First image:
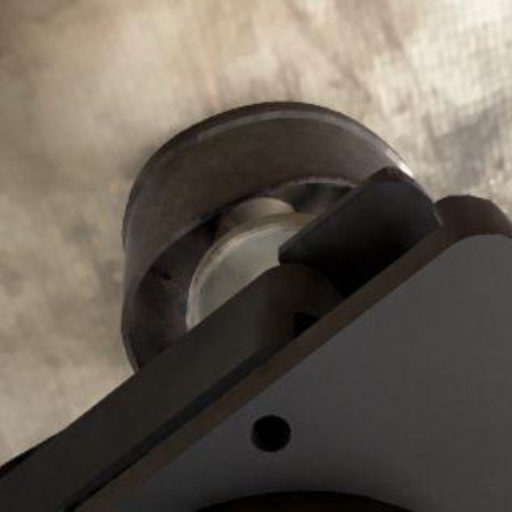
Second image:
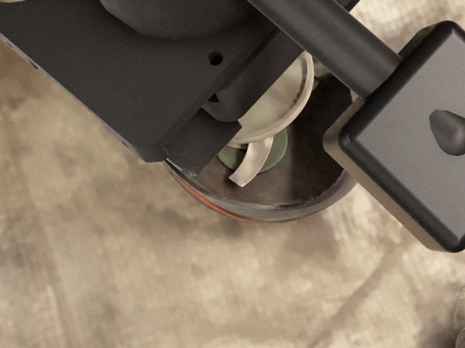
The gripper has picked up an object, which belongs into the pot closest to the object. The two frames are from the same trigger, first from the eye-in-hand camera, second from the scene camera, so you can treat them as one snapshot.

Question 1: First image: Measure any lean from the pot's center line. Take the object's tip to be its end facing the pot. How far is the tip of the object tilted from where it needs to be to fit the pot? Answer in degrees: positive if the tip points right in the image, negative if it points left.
+8.7°

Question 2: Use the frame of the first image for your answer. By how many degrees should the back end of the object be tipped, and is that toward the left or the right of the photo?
8.7°, toward the right.

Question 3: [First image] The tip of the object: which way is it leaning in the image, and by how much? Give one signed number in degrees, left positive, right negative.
-8.7°

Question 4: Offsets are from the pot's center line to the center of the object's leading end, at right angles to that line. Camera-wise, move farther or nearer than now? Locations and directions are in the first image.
Farther
